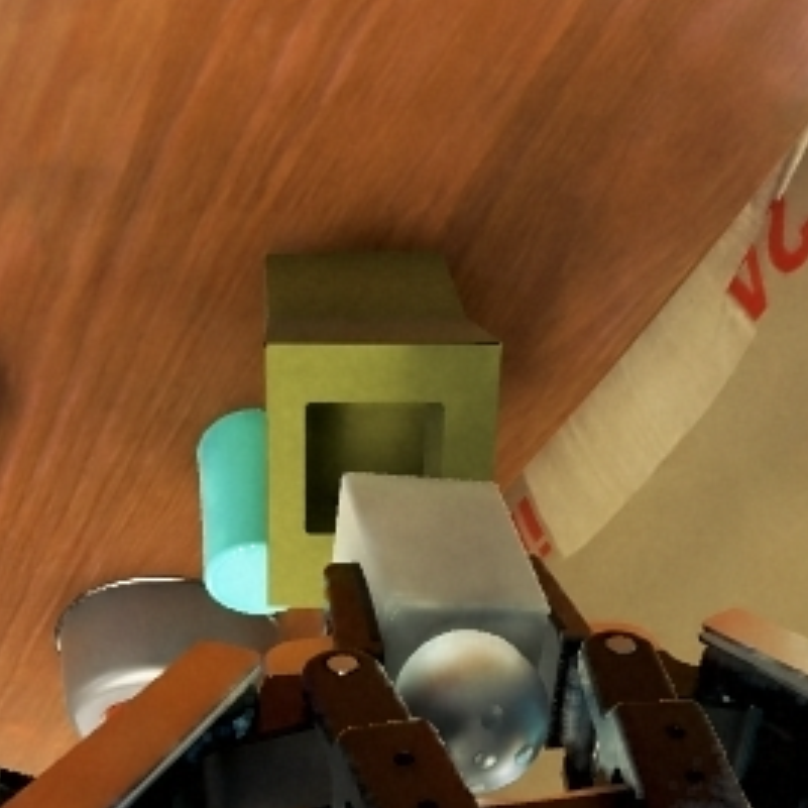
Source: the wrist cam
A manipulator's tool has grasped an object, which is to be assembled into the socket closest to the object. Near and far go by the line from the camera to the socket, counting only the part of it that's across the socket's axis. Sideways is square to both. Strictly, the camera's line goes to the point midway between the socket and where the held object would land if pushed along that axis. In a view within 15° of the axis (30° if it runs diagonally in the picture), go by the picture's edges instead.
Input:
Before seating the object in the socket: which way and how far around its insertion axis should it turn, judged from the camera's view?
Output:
counterclockwise 5°
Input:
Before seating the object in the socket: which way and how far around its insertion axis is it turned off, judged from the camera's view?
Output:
clockwise 5°
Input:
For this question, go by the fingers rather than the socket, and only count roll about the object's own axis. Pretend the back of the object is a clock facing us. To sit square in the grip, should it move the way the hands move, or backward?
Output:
It should move backward, 6°.
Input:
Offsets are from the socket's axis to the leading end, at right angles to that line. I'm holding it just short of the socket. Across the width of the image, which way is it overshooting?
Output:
To the right.
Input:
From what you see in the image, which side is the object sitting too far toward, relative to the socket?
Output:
The right
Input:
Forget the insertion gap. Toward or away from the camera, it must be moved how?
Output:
Toward the camera
